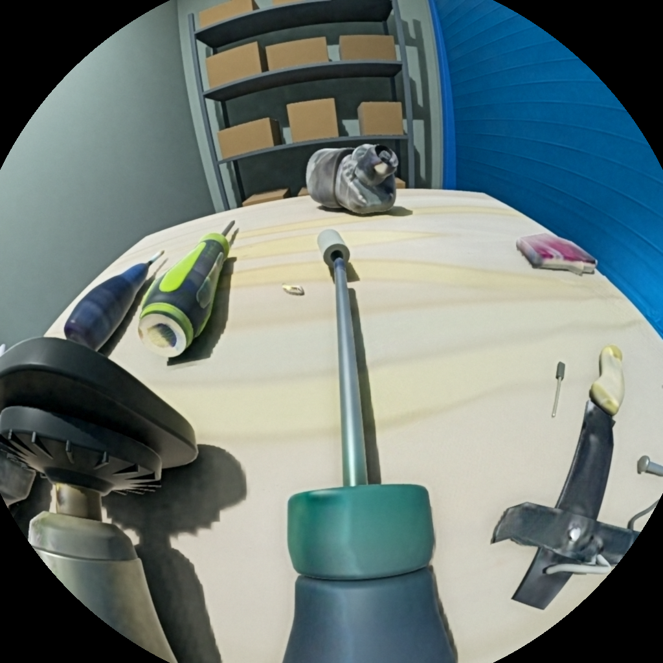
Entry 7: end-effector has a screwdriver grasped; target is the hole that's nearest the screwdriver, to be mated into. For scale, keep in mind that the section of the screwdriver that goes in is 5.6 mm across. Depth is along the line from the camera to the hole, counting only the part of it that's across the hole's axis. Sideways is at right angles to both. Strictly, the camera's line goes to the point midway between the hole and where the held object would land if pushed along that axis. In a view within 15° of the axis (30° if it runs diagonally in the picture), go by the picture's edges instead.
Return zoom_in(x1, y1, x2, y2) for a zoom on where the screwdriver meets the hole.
zoom_in(290, 230, 390, 330)
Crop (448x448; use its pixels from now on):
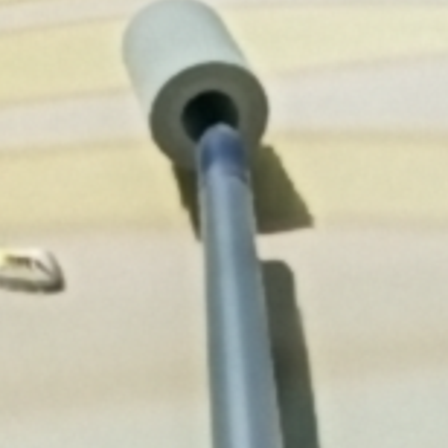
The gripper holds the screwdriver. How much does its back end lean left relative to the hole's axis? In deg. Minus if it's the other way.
9
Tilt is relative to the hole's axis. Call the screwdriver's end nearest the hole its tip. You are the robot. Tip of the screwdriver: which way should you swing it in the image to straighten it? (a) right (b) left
b
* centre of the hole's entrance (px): x=210, y=117
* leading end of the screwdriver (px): x=220, y=137
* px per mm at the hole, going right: 8.2
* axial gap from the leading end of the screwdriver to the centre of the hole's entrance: 5.8 mm
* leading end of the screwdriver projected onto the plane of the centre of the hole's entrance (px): x=210, y=117
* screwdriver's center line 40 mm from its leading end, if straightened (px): x=309, y=324
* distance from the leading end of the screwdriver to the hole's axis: 0.0 mm
